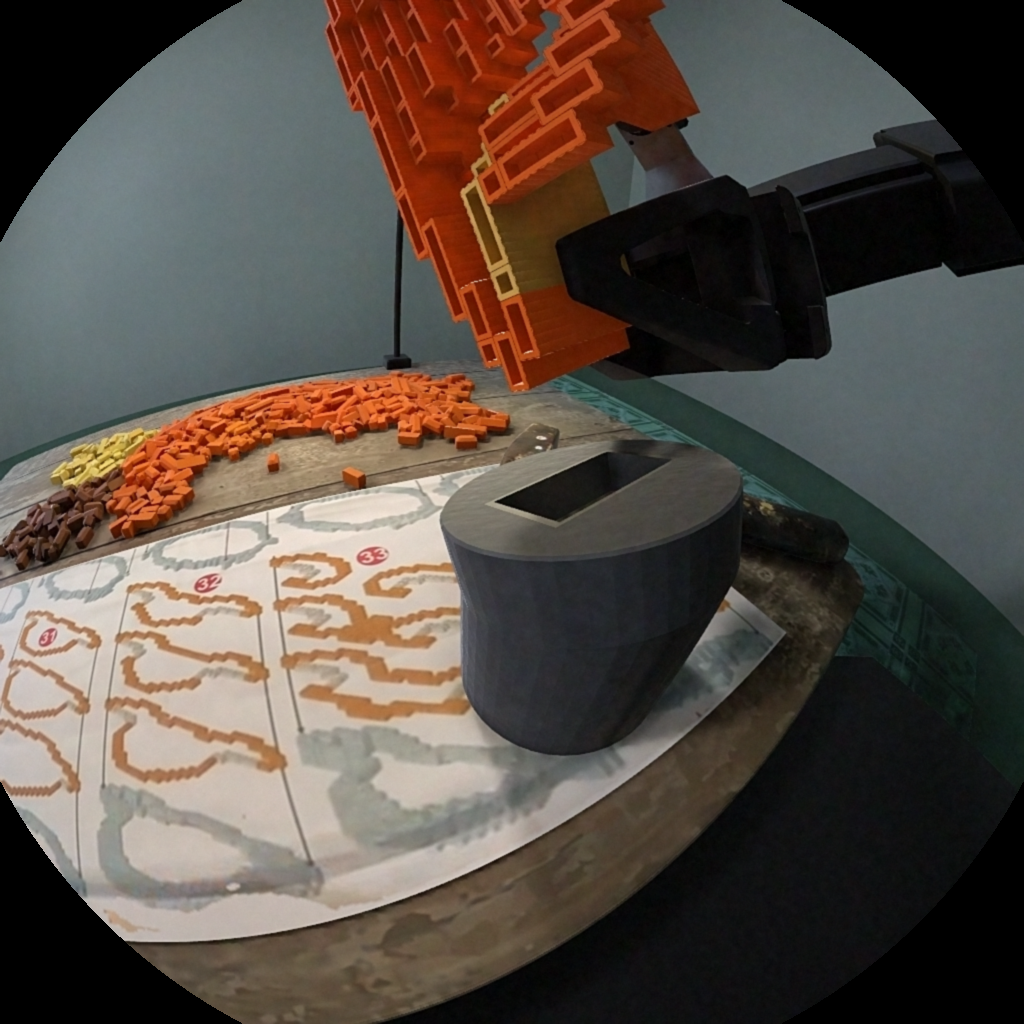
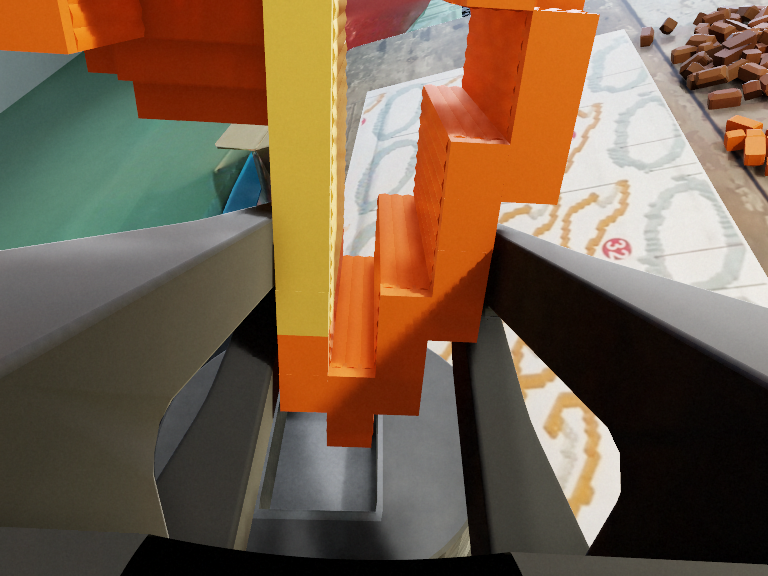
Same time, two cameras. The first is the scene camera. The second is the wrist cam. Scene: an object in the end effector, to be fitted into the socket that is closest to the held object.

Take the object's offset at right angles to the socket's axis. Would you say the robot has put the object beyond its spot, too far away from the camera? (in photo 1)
Yes
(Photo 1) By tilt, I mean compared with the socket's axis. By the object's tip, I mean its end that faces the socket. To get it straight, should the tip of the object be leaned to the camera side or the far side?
Lean it 5° to the camera side.
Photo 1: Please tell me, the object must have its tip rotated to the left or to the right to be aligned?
To the left.
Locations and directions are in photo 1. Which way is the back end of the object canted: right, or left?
It's canted left.
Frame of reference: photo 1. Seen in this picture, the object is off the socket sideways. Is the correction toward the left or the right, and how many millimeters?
Toward the left, 2 mm
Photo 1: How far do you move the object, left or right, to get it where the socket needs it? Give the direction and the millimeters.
2 mm left
